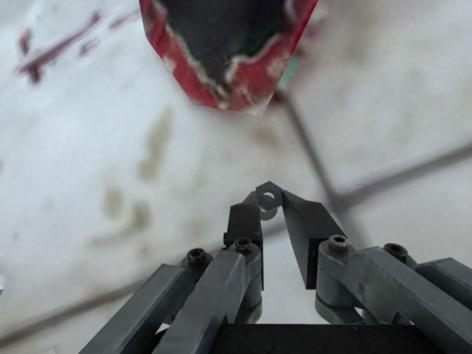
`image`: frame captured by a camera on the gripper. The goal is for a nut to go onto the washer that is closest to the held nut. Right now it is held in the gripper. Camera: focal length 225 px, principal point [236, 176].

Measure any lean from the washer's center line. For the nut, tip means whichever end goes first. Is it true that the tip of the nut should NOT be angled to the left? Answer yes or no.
yes
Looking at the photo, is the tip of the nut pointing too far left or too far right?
It's pointing too far left.
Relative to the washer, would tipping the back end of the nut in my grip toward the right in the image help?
No
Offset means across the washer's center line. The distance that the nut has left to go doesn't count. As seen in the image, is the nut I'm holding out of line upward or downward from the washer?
upward
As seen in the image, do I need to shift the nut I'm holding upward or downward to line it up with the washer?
downward
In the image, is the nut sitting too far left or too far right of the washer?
Right
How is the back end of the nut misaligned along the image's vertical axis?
Tilted up
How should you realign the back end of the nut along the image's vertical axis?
Tilt it down
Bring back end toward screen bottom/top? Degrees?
Toward screen bottom, 9°
